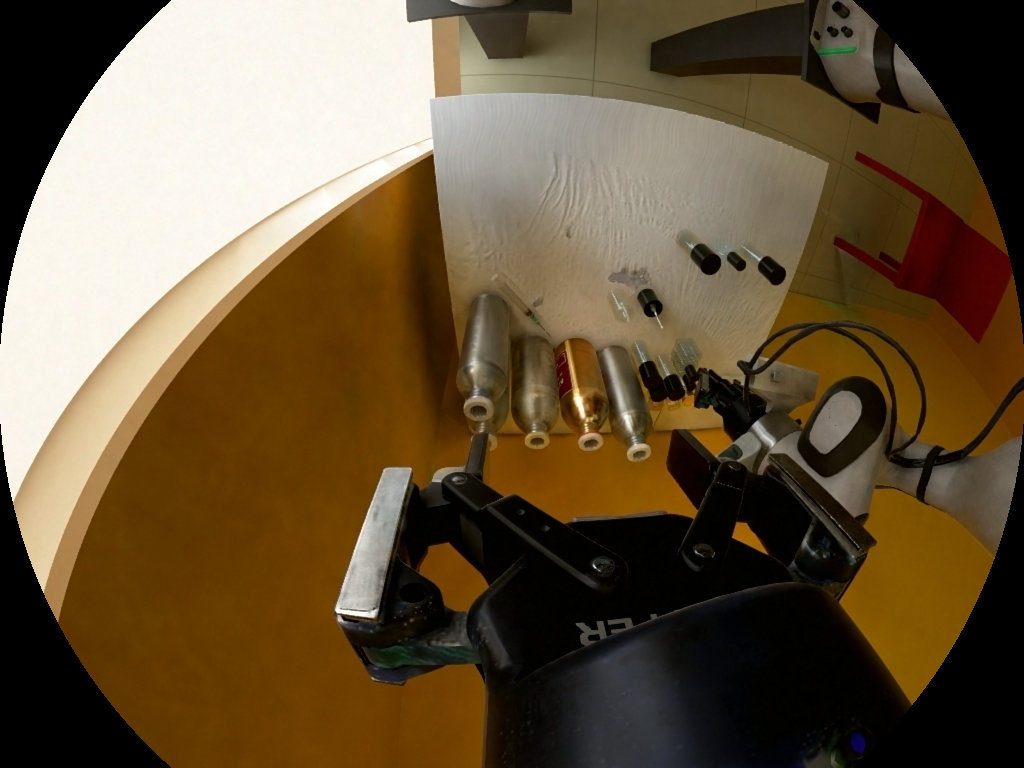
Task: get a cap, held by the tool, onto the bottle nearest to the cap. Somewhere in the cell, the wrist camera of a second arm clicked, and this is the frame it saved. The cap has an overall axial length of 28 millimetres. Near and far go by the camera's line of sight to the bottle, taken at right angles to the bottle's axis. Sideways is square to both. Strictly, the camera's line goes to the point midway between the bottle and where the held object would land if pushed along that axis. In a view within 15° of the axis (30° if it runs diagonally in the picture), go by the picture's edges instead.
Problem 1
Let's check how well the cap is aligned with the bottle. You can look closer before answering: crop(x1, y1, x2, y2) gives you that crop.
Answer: crop(640, 330, 740, 430)
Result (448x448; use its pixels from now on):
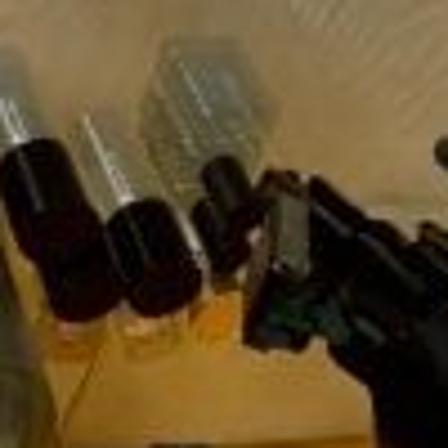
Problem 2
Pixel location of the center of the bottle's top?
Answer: [248, 150]
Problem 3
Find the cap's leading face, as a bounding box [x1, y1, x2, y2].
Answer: [254, 168, 300, 200]
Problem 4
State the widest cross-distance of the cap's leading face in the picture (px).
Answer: 49 px
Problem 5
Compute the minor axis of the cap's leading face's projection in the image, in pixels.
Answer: 28 px
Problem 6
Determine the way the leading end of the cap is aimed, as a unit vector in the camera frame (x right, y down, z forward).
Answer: [0.03, -0.81, 0.59]
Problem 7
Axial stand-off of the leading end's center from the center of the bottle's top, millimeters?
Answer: 18.4 mm
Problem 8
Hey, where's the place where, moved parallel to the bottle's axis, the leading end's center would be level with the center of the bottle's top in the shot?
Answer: [260, 152]
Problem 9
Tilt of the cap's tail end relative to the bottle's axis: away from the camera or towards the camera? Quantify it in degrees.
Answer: Unclear from this view: probably between 4.0 deg towards and 25.0 deg away. A closer look or another angle would help.
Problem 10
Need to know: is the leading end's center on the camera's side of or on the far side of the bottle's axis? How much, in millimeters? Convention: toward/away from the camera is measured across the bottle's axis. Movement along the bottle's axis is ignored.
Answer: Unclear from this view: probably between 3.0 mm to the far side and 14.0 mm to the far side. A closer look or another angle would help.
